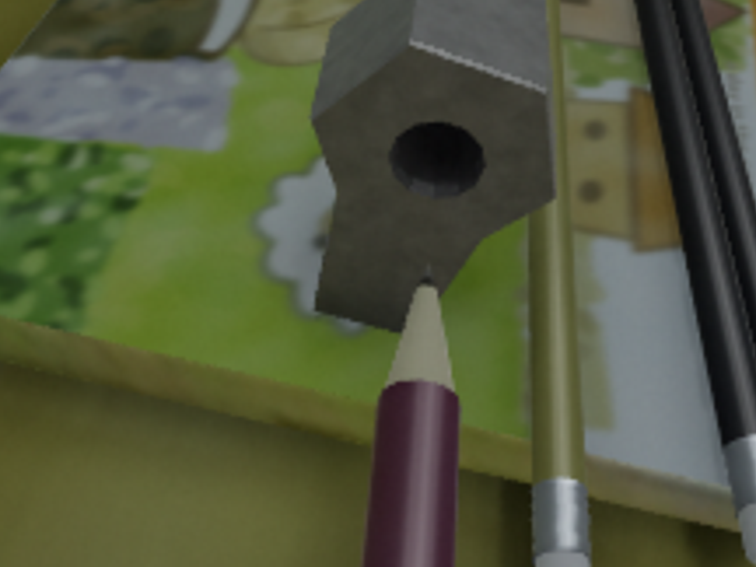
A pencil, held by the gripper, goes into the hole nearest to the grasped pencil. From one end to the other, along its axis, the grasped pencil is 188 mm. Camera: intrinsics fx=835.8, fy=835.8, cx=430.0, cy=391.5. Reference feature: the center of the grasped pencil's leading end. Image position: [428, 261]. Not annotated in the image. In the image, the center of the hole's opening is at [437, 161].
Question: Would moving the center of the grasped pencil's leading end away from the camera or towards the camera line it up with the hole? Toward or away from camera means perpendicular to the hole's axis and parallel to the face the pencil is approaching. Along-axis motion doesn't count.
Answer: Away
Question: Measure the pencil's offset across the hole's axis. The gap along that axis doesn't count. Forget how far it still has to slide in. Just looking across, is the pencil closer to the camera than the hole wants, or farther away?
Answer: closer
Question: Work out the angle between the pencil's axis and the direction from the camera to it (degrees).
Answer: 47 degrees
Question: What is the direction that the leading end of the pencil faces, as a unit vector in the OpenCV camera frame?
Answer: [0.05, -0.83, 0.56]
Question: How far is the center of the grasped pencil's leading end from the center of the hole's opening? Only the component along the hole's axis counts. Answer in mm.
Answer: 20 mm
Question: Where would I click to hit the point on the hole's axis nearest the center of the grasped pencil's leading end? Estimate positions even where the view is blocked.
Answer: [424, 286]
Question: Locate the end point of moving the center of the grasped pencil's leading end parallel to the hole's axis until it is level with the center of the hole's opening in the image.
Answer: [440, 136]
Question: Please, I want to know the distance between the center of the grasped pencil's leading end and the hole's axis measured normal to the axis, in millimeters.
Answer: 4 mm
